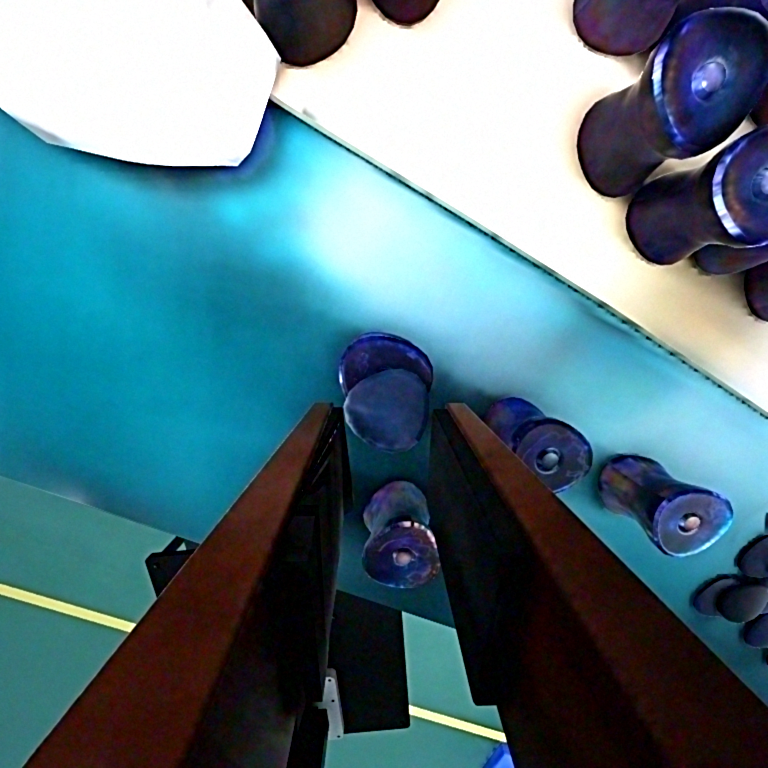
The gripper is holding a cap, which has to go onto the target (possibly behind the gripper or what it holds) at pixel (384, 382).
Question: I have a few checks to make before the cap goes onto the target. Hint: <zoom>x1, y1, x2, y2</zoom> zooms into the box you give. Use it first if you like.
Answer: <zoom>250, 230, 500, 480</zoom>
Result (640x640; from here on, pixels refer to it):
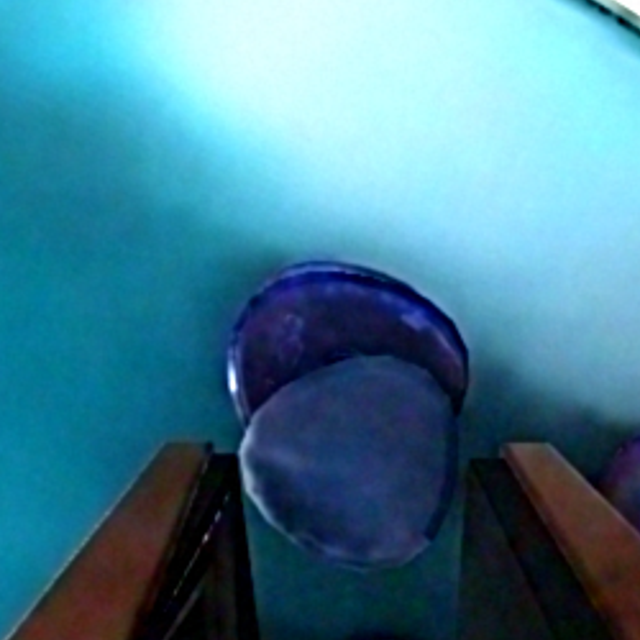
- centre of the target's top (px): [344, 389]
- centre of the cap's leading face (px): [355, 461]
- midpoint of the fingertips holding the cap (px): [354, 580]
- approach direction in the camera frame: [-0.03, -0.22, 0.97]
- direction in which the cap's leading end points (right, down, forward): [-0.03, -0.12, 0.99]
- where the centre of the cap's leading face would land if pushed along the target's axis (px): [353, 450]

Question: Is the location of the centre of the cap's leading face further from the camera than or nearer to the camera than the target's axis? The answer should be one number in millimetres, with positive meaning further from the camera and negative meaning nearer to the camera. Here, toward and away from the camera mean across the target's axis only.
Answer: 6

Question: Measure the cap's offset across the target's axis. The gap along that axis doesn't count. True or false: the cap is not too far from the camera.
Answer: False

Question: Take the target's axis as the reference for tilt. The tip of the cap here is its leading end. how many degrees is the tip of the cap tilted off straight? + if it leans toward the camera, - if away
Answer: -5.8°

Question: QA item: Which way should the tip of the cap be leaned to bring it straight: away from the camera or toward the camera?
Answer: The tip should be leaned 5.8° toward the camera.
